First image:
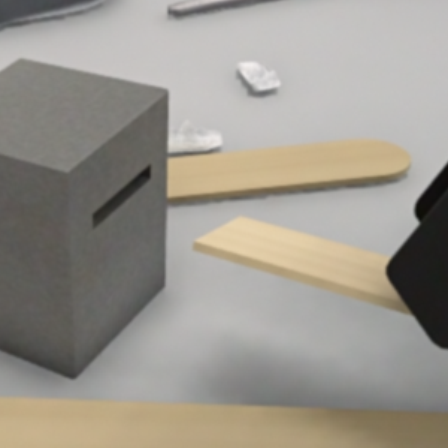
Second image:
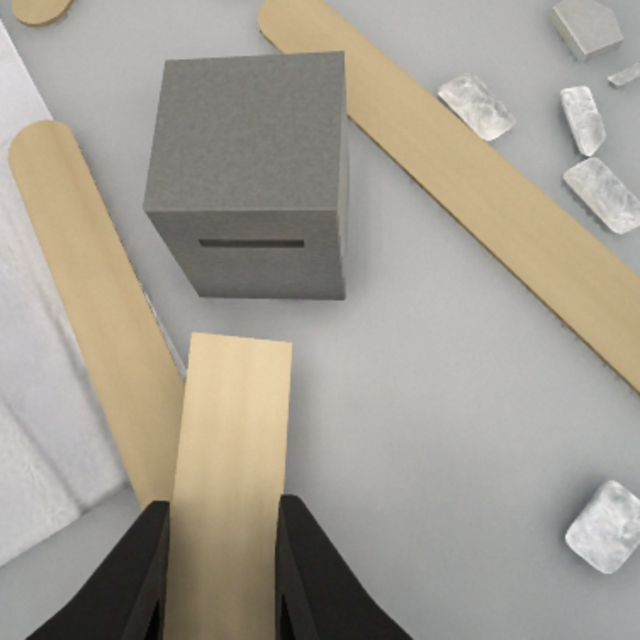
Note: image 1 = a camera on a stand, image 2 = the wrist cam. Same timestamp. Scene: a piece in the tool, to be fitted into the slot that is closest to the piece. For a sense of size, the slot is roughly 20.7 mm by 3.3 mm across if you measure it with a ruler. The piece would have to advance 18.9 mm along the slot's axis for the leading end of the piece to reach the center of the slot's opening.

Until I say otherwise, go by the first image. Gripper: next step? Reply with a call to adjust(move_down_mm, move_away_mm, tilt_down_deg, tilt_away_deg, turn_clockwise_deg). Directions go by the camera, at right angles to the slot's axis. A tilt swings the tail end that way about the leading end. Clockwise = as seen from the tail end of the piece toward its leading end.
adjust(-1.7, -0.5, 0, 0, -15)
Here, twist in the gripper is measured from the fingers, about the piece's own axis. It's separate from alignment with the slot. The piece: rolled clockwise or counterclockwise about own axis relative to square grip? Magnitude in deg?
Clockwise, 4 degrees
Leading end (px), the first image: (217, 232)
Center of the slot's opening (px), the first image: (122, 195)
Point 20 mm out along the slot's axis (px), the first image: (225, 224)
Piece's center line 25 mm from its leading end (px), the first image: (363, 274)
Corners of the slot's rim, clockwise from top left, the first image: (92, 214), (151, 163), (150, 178), (92, 230)
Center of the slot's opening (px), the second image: (251, 243)
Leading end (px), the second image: (241, 338)
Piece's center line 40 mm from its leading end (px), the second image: (222, 565)
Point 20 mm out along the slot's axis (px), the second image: (242, 341)
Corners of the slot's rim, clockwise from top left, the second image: (198, 239), (303, 240), (305, 247), (202, 247)
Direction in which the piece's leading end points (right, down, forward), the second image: [0.08, -0.94, 0.34]
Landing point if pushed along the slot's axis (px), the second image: (250, 247)
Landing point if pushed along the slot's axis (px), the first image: (121, 204)
